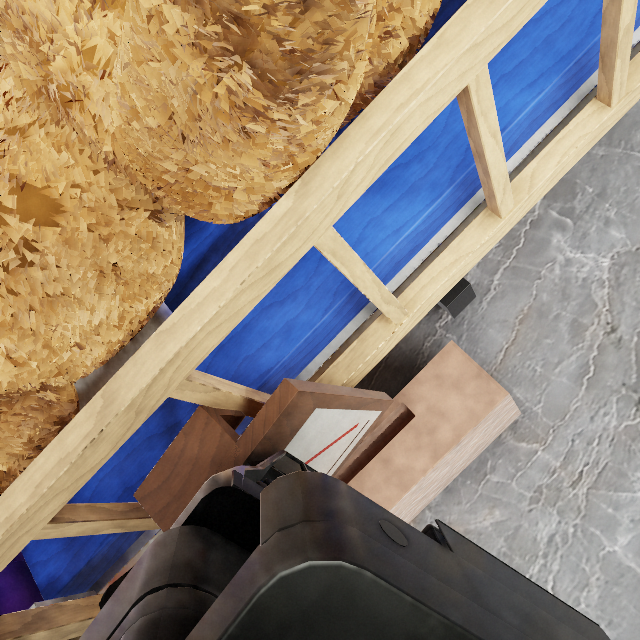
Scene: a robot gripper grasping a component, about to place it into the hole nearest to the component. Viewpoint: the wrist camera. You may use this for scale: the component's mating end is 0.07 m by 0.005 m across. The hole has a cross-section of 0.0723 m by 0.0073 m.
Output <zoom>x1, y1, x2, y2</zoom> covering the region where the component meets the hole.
<zoom>220, 330, 510, 620</zoom>
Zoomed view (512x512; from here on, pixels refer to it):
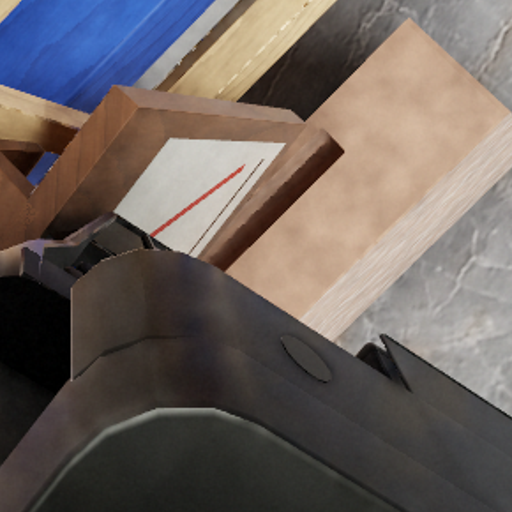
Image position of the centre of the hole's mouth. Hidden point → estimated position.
(214, 258)
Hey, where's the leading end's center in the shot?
(196, 246)
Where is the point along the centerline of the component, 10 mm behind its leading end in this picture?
(178, 250)
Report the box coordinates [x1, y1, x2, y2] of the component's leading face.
[91, 110, 307, 379]
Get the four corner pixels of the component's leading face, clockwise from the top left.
(288, 110), (307, 125), (107, 379), (91, 362)
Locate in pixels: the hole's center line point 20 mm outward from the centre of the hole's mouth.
(179, 255)
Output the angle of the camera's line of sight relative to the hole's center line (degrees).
20°
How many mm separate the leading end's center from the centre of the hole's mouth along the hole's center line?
5.7 mm
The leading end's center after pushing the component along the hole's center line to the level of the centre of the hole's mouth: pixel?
(206, 247)
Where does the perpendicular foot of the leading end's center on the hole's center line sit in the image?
(204, 257)
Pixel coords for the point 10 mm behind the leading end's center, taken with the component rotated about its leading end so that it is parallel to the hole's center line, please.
(179, 244)
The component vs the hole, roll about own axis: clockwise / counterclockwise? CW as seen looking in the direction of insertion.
counterclockwise
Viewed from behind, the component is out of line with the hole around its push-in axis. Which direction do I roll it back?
Clockwise
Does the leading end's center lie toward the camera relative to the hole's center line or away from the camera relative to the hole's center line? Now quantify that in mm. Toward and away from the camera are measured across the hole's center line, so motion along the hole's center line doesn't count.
away, 2.0 mm
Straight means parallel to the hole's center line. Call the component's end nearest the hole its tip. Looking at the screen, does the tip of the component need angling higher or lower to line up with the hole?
Lower
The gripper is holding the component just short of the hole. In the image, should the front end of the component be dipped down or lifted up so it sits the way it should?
down
